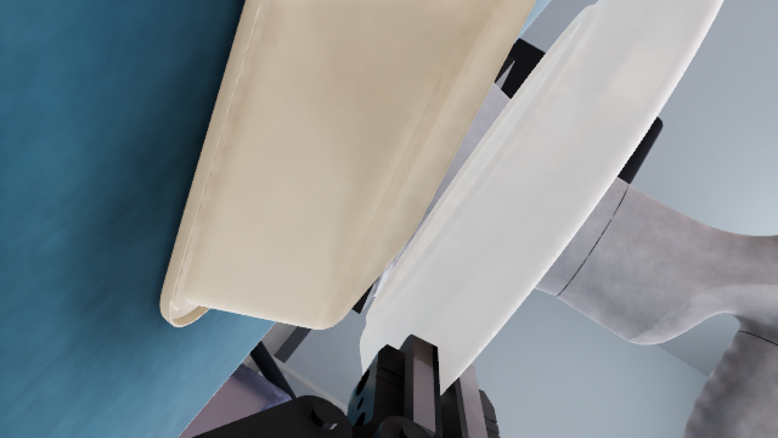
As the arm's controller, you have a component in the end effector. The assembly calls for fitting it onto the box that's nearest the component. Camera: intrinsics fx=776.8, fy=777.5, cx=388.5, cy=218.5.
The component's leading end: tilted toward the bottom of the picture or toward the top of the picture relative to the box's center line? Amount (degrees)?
up, 4°
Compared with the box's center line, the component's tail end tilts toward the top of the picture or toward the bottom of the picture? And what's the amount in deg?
down, 4°
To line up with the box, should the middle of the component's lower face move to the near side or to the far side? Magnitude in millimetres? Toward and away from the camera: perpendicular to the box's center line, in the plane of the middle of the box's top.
Hard to tell from this view: somewhere between 6.0 mm to the near side and 8.0 mm to the far side. A closer look or another angle would help.
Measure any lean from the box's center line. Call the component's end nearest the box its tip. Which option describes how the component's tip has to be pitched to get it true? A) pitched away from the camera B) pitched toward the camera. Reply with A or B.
A
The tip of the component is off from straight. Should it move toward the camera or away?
away
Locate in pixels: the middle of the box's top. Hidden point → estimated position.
(443, 149)
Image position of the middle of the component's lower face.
(471, 166)
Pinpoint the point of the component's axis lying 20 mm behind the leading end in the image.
(520, 200)
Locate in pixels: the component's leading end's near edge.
(480, 174)
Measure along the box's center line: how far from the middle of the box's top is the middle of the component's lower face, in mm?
11.2 mm
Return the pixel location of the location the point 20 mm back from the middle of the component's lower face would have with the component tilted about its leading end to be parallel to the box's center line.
(522, 197)
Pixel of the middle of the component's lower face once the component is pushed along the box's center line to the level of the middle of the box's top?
(443, 148)
